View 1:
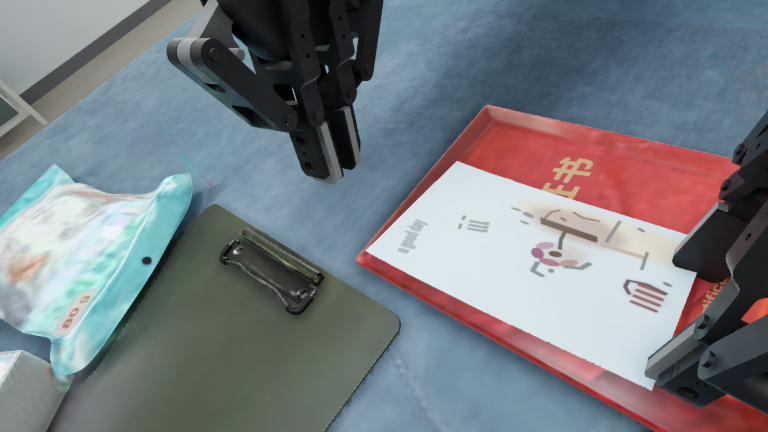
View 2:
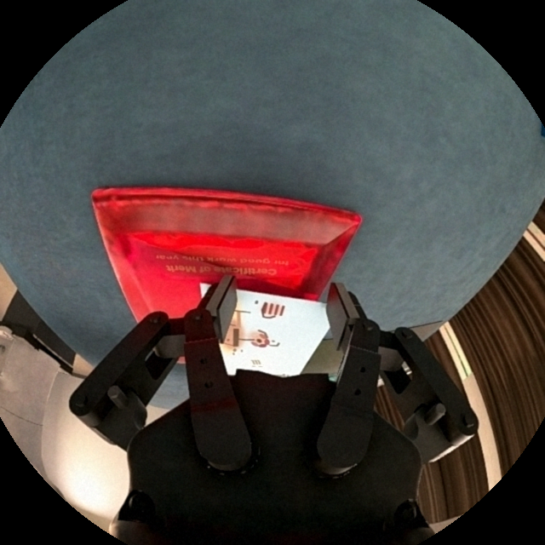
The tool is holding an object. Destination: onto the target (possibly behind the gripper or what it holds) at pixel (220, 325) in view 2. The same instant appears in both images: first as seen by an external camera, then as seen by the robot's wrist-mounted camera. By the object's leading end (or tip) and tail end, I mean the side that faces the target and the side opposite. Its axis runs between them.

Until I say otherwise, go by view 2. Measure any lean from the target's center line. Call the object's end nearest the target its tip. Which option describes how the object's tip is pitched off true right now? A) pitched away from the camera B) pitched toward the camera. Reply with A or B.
A

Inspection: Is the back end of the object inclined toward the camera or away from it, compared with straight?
The back end is inclined 4° toward the camera.

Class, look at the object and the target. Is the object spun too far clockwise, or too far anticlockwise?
anticlockwise

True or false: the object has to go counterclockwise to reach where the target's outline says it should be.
False.

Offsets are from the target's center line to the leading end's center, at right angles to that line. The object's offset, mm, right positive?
34 mm

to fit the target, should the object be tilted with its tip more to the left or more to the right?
left

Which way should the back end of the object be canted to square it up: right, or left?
It should be canted right.

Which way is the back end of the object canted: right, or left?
It's canted left.
